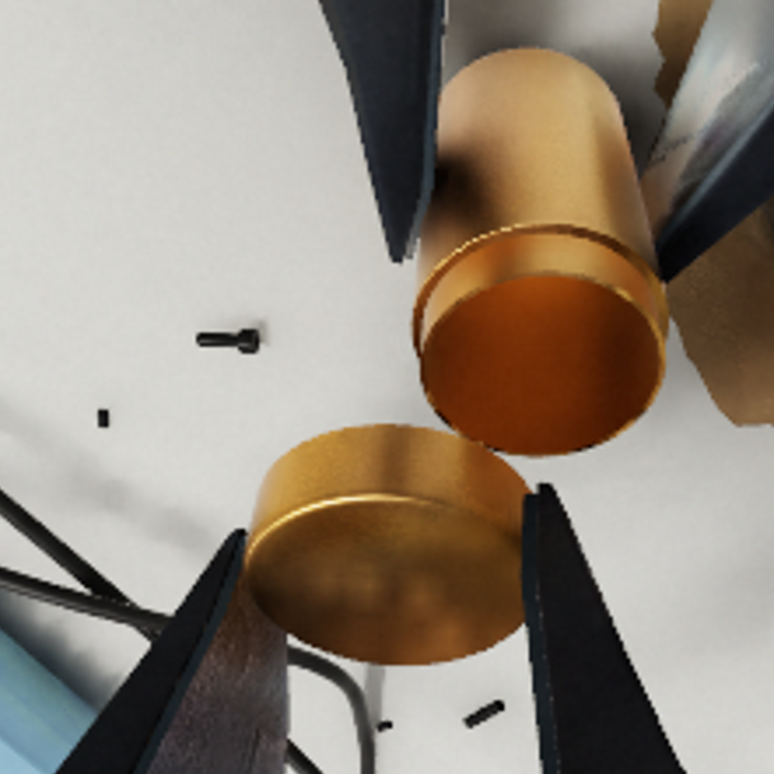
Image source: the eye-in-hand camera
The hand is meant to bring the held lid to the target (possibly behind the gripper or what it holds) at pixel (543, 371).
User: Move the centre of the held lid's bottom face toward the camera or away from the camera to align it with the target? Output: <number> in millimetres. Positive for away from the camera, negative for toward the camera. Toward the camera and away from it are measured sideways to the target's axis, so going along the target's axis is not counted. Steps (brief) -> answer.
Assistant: Leading end at (396, 522), target at (543, 371)
Gap along the axis ≈ 16.4 mm
Pushed straight on, it lands at (405, 425)
Its miss has a component of 56.1 px away from the camera
Scale that way ≈ 5.83 px/mm
Offset = 56.1 / 5.83 = 9.6 mm
So: -9.6
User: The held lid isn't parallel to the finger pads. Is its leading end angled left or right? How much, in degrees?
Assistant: 0 degrees
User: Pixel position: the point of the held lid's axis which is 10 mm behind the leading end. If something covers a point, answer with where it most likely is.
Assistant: (390, 590)
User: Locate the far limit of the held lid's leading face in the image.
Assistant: (400, 603)
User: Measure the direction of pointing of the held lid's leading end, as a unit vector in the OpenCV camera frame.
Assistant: [0.09, -0.55, 0.83]
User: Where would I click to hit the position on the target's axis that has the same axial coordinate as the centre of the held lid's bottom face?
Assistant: (548, 468)
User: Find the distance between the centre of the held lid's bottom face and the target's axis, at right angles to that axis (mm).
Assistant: 19.7 mm
